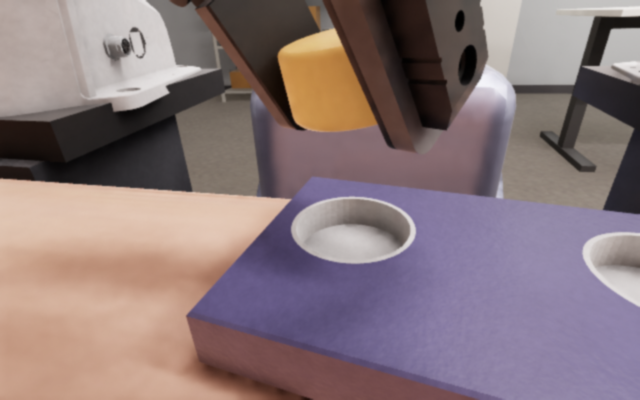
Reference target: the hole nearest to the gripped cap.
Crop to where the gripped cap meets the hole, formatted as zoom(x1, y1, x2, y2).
zoom(160, 0, 480, 320)
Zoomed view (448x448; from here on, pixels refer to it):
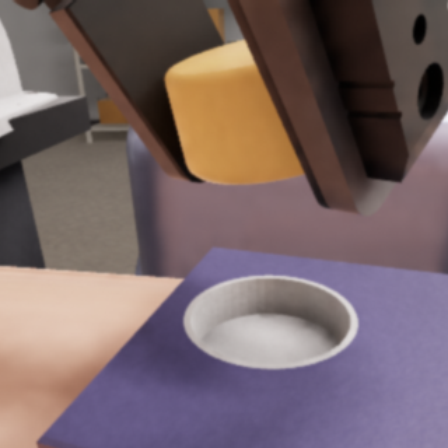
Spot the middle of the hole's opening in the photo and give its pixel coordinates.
(269, 315)
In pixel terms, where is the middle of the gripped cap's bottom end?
(275, 149)
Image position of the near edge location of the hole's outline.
(268, 364)
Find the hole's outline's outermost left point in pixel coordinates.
(191, 313)
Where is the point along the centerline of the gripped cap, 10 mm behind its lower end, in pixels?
(265, 89)
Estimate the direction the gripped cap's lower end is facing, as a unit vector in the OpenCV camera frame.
[0.22, 0.83, 0.52]
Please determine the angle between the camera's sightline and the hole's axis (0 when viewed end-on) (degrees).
58
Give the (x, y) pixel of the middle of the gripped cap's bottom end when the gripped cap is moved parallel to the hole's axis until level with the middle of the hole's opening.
(273, 315)
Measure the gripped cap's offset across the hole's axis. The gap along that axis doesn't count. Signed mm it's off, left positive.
-0.8 mm
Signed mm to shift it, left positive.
0.8 mm
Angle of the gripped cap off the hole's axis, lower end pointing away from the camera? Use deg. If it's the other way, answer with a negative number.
+5
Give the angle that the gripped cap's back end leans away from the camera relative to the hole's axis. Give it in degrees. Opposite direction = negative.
-5
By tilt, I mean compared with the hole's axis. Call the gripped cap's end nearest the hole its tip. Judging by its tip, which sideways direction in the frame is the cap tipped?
Right
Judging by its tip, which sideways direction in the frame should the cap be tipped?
Left
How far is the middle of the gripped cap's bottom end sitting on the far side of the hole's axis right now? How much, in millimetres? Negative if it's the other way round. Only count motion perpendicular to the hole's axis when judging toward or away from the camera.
-0.3
